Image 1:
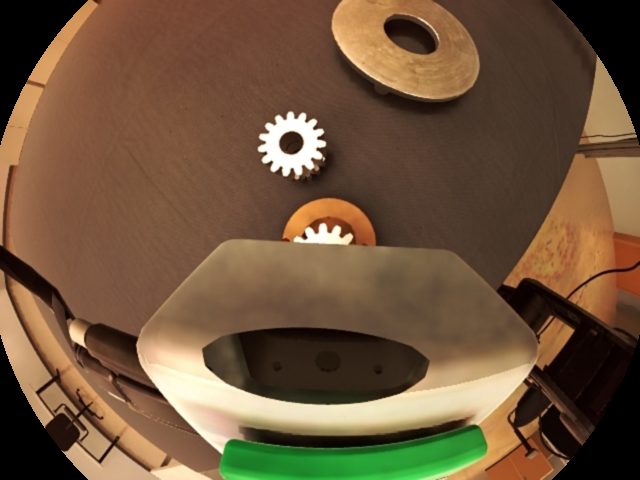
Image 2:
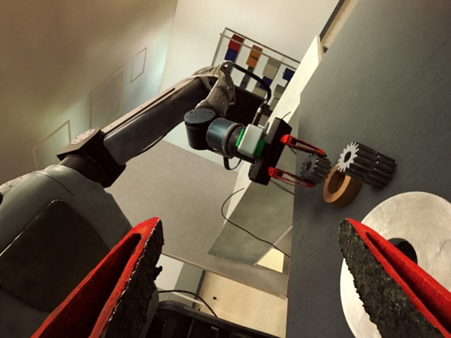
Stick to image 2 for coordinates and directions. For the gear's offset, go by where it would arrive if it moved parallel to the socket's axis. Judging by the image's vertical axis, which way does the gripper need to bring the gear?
Down
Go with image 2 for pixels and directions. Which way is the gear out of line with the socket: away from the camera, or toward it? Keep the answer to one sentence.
It is out of line away from the camera.
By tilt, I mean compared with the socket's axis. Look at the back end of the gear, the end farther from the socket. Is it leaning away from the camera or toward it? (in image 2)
Toward it
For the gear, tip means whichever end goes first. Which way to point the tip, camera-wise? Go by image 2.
Toward the camera.
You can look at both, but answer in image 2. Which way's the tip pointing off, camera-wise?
Away from the camera.
